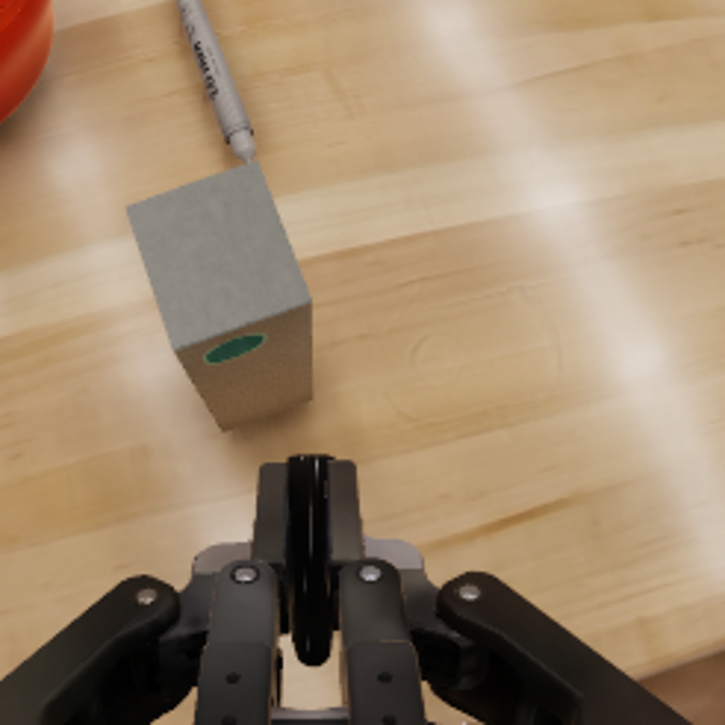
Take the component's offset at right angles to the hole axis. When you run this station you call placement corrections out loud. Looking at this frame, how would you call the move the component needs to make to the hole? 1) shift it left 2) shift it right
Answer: 1

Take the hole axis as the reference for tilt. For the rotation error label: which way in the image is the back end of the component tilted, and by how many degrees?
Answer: Left, 20°
